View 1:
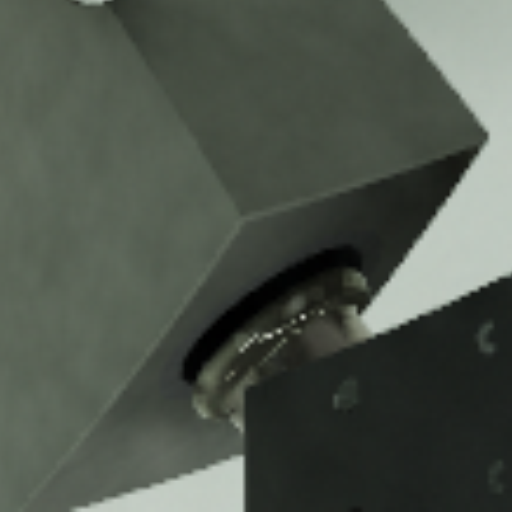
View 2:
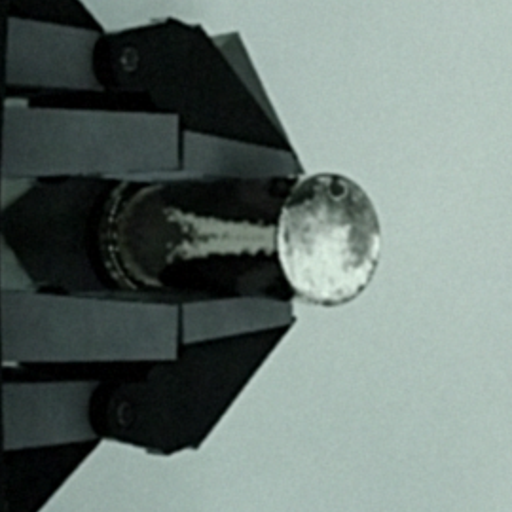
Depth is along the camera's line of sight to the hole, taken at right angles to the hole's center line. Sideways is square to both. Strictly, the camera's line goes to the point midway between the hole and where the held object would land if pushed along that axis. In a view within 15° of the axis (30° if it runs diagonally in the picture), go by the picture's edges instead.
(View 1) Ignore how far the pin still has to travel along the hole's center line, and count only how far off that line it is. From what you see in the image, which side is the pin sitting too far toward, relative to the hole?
The left
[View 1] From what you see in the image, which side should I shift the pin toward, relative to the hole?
The right
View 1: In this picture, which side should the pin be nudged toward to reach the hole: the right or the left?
It should be nudged toward the right.
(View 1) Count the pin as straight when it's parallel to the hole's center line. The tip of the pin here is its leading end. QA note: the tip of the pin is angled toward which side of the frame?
Left
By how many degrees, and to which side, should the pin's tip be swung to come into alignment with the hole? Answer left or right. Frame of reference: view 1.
4 degrees, right
